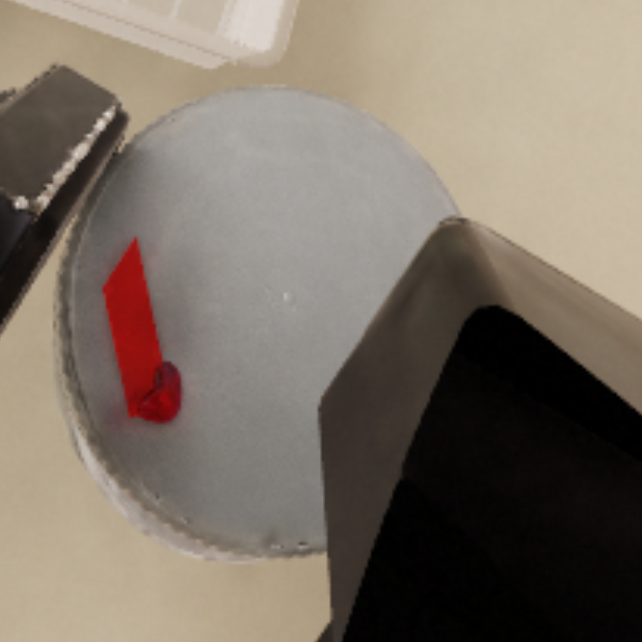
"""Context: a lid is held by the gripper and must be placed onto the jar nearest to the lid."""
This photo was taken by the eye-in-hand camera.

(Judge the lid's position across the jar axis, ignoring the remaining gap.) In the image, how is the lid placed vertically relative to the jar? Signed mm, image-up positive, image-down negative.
+8 mm
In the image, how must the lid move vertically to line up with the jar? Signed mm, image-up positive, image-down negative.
-8 mm
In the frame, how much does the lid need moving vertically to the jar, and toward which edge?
8 mm, toward the bottom edge
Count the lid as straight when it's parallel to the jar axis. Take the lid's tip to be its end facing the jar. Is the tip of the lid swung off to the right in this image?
No.
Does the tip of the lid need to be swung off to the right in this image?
Yes.
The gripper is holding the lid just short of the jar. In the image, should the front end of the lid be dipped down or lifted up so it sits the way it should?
up
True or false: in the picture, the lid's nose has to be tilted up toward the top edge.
True
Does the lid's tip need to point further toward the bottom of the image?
No
